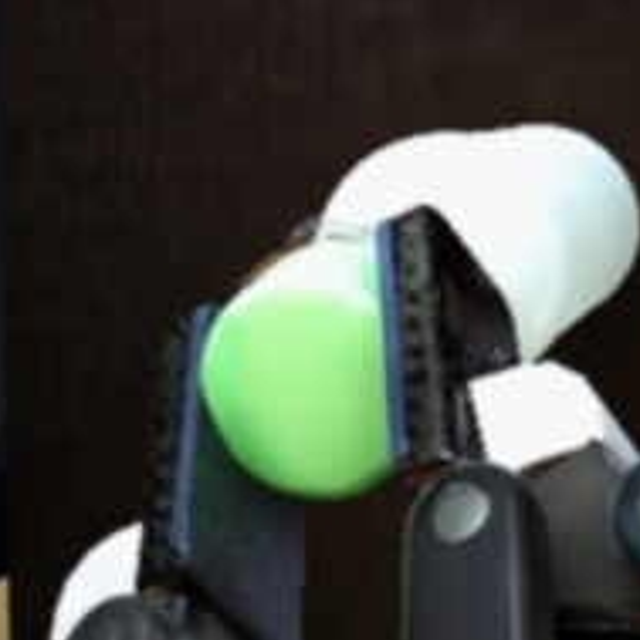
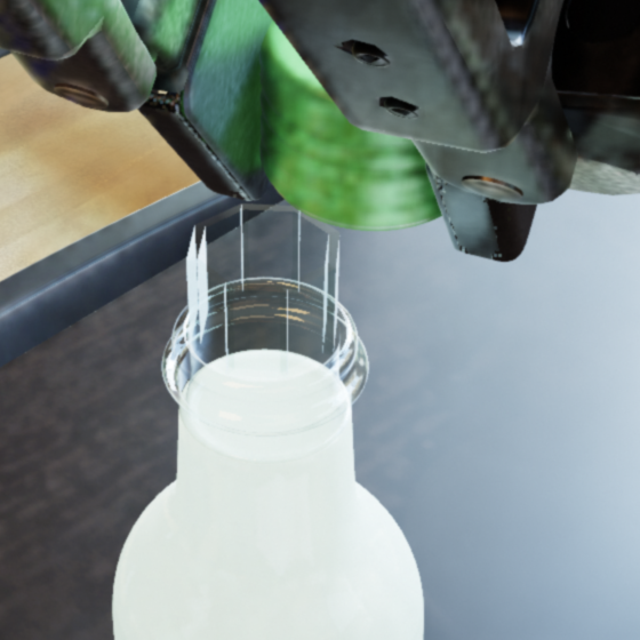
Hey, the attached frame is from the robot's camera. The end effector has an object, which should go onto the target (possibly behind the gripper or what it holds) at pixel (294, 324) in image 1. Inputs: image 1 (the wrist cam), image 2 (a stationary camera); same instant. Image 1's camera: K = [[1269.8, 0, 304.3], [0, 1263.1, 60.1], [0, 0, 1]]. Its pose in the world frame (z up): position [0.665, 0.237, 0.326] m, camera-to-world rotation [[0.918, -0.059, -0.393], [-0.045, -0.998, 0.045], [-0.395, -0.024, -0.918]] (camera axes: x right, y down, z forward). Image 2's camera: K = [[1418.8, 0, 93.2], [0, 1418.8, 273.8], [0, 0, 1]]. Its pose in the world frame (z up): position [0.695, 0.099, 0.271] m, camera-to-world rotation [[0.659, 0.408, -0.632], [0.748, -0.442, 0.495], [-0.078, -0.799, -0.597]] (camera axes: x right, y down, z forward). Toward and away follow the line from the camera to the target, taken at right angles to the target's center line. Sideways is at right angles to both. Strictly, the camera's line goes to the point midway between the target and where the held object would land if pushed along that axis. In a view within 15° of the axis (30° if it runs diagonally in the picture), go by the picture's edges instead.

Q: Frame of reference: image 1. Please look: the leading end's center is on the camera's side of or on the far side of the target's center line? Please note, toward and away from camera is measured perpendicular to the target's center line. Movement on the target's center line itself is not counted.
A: camera's side
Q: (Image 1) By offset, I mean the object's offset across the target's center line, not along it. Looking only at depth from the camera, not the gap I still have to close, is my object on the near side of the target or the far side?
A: It's on the near side.
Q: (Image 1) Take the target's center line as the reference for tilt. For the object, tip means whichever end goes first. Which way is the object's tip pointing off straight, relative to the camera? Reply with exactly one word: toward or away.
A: away
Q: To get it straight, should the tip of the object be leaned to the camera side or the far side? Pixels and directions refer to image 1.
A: Lean it 3° to the camera side.
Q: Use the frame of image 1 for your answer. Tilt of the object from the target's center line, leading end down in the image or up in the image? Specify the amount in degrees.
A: 9° up
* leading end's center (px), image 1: (348, 342)
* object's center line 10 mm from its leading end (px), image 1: (325, 368)
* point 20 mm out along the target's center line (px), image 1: (229, 350)
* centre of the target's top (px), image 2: (262, 246)
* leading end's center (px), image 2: (371, 157)
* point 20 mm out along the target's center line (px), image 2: (261, 112)
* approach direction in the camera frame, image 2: [0.08, 0.80, 0.60]
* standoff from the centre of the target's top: 19.5 mm
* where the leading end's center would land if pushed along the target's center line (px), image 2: (365, 292)
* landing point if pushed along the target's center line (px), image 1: (400, 316)
